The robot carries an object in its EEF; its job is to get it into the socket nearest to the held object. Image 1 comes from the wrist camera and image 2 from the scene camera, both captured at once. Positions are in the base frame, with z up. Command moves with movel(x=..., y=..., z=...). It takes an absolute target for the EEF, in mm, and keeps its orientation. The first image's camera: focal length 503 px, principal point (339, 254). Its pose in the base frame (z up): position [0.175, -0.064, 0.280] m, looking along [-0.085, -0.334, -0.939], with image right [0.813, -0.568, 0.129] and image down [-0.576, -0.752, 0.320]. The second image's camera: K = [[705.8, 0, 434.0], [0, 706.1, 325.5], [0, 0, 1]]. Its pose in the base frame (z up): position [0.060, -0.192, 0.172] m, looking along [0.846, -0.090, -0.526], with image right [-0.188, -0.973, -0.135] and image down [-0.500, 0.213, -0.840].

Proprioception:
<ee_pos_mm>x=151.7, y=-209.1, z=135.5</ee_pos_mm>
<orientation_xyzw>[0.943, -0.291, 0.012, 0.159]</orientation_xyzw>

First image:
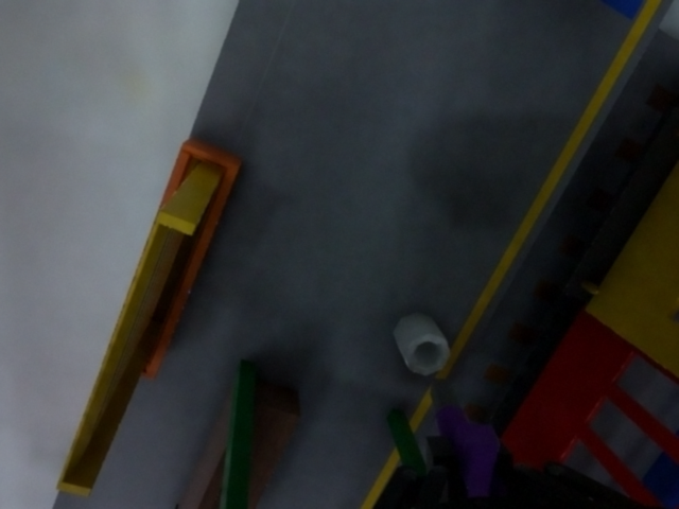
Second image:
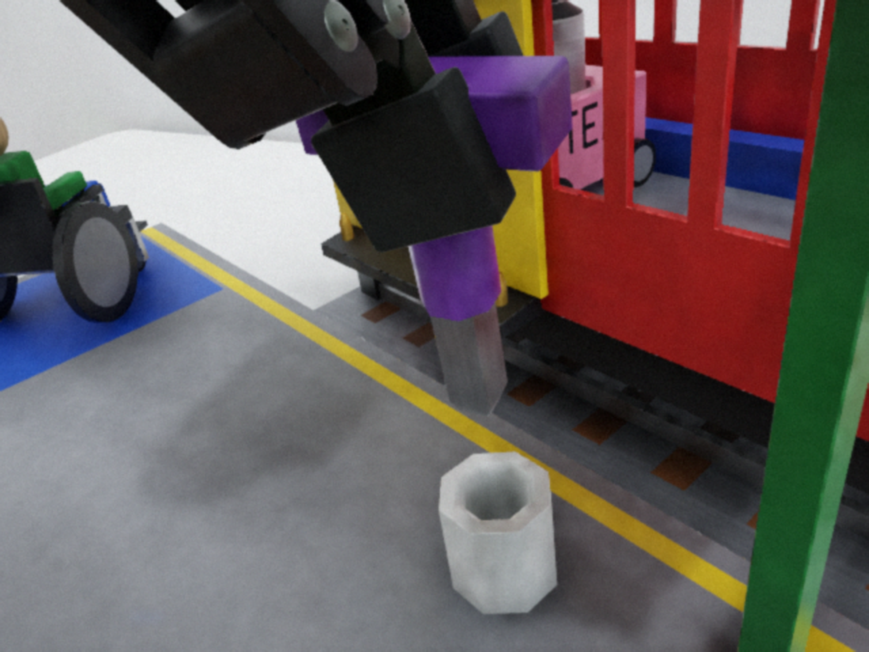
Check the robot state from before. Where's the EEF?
x=151.7, y=-209.1, z=135.5
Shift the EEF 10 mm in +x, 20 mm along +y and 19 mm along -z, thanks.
movel(x=161.7, y=-189.1, z=116.5)
